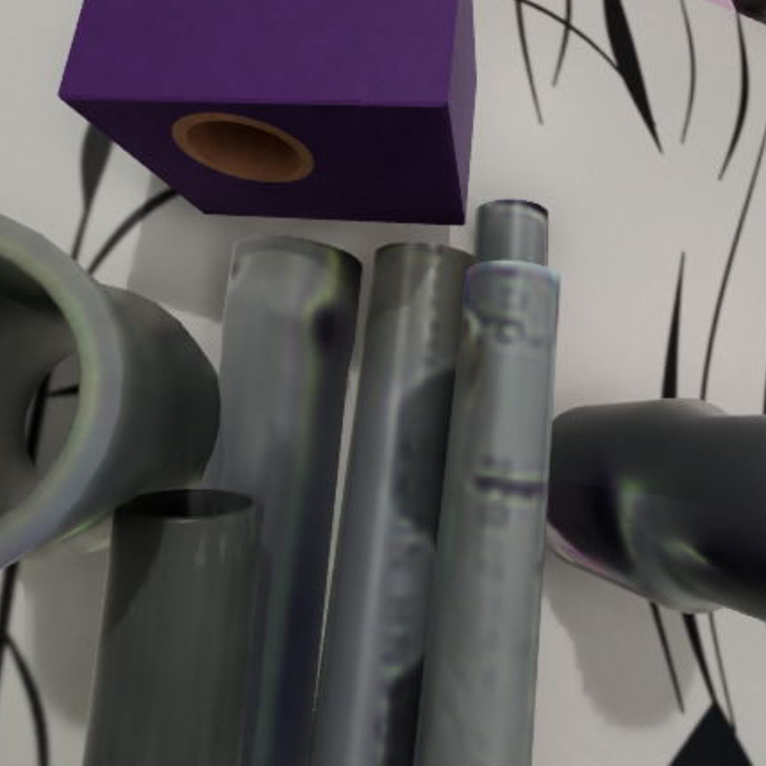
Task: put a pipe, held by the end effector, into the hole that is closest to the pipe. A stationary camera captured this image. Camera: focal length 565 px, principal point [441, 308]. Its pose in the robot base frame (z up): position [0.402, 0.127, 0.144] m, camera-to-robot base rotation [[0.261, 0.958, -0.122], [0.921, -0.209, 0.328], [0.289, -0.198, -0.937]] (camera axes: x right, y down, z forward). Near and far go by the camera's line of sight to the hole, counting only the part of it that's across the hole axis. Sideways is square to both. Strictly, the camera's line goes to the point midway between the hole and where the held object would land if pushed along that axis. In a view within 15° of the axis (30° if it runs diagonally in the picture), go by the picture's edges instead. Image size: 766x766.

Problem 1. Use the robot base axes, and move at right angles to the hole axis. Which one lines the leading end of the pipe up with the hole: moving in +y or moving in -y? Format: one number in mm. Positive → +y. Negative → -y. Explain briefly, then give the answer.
Move right ≈ -1.7 mm, along [0.36, 0.93, -0.10]
Move away from the camera ≈ 12.2 mm, along [-0.04, -0.09, -0.99]
y: -1.7 × 0.93 + 12.2 × -0.09 = -2.7 mm
=> -2.7

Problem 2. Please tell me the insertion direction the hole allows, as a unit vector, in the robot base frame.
[-0.93, 0.36, 0.00]

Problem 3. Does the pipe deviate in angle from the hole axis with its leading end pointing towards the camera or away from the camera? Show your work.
Leading end at [193, 502]
30 mm back along its center line: [167, 733]
If it were straight, that would be at [149, 748]
The difference has a component of 11.2 px away from the camera
At about 3.94 px/mm, that's 11.2 / 3.94 = 2.8 mm
Its rear end leans asin(2.8 / 30) = 5° that way, so its leading end points towards the camera
=> Towards

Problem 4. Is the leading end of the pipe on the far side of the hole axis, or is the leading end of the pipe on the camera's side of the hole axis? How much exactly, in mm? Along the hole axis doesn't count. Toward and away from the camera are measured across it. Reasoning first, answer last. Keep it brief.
Leading end at [193, 502], hole at [245, 151]
Gap along the axis ≈ 59.8 mm
Pushed straight in, it lands at [261, 122]
Its miss has a component of 32.6 px towards the camera
Scale that way ≈ 2.67 px/mm
Offset = 32.6 / 2.67 = 12.2 mm
=> 12.2 mm to the camera's side

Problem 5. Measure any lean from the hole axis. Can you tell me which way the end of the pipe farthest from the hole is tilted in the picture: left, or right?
Right

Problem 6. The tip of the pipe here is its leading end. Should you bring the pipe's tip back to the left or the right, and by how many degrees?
The right, 4°

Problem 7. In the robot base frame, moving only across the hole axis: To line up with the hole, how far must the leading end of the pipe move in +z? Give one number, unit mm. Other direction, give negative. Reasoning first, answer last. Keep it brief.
Move right ≈ -1.7 mm, along [0.36, 0.93, -0.10]
Move away from the camera ≈ 12.2 mm, along [-0.04, -0.09, -0.99]
z: -1.7 × -0.1 + 12.2 × -0.99 = -11.9 mm
=> -11.9
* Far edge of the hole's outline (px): [241, 173]
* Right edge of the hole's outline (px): [300, 165]
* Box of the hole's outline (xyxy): [186, 120, 301, 176]
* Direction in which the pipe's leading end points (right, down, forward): [0.06, -0.99, 0.12]
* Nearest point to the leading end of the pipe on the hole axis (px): [182, 492]
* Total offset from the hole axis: 12.3 mm
